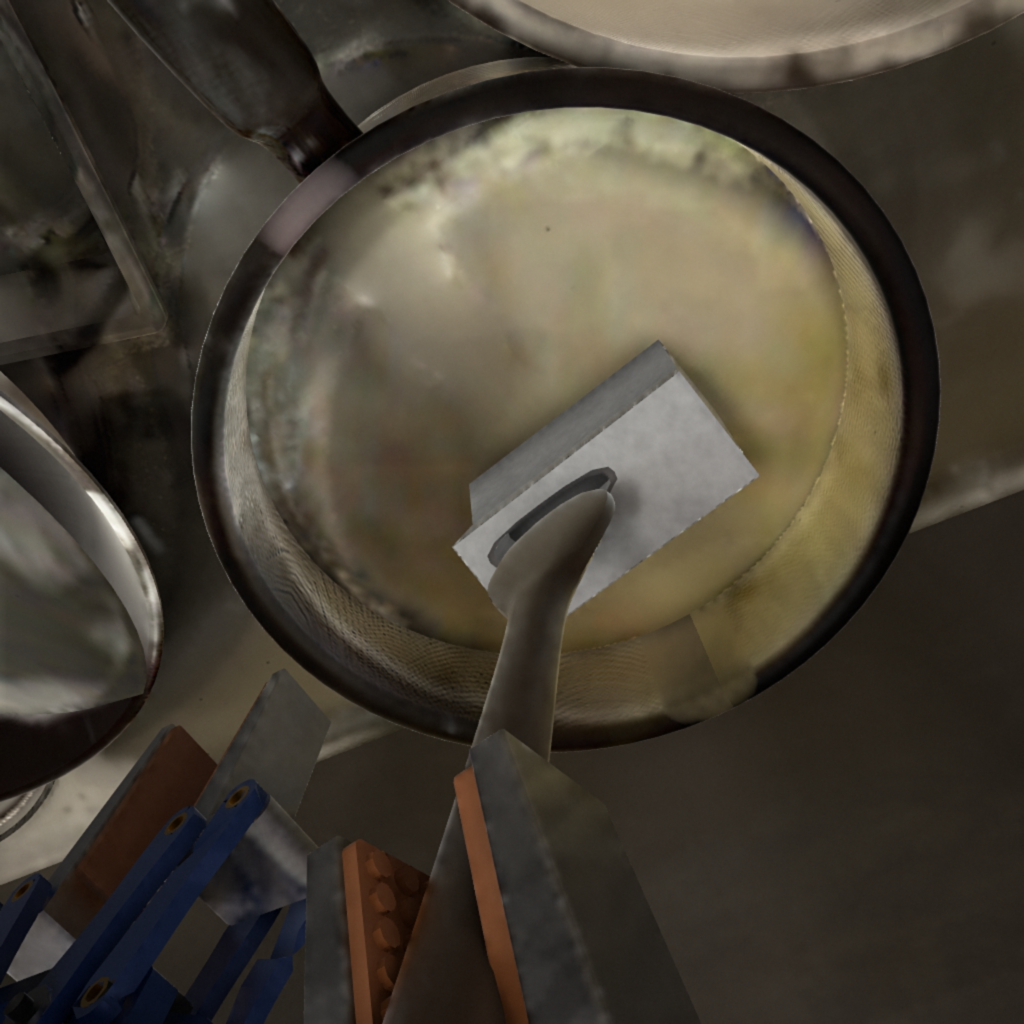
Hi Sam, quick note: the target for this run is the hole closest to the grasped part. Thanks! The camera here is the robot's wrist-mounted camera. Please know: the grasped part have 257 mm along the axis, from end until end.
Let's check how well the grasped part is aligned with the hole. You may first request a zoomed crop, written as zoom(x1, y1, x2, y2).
zoom(400, 400, 760, 760)
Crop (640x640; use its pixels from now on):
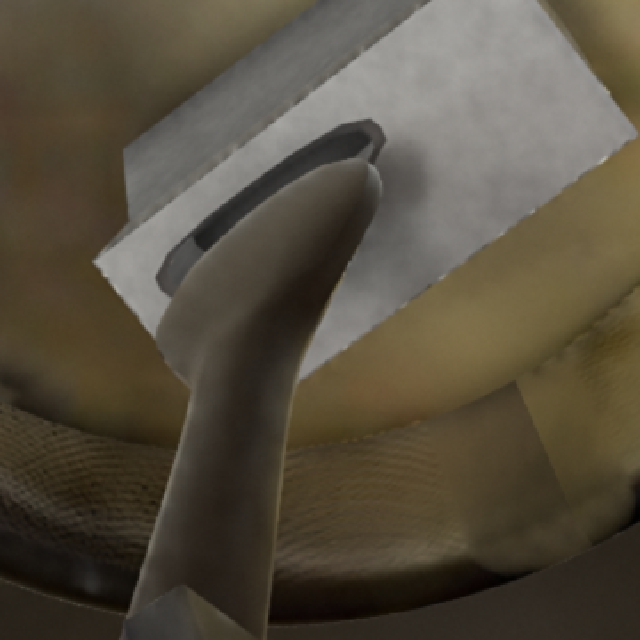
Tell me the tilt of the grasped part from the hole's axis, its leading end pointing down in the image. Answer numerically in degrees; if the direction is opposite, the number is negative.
-3
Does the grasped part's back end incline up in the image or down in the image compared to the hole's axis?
down
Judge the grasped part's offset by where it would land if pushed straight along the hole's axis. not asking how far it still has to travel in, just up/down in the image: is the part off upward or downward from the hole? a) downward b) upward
b
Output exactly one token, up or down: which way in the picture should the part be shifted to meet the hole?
down
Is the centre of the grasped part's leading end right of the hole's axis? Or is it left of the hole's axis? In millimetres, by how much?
right, 2 mm
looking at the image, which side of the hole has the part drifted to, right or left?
right
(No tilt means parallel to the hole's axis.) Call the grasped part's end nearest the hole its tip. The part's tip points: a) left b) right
a
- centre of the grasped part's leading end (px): (278, 207)
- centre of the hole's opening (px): (268, 209)
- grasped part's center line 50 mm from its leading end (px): (256, 303)
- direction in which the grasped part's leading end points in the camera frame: [0.10, -0.24, 0.97]
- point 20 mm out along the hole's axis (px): (255, 235)
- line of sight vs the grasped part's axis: 15 deg
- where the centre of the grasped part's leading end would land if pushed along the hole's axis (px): (281, 202)
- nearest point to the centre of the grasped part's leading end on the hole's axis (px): (265, 215)
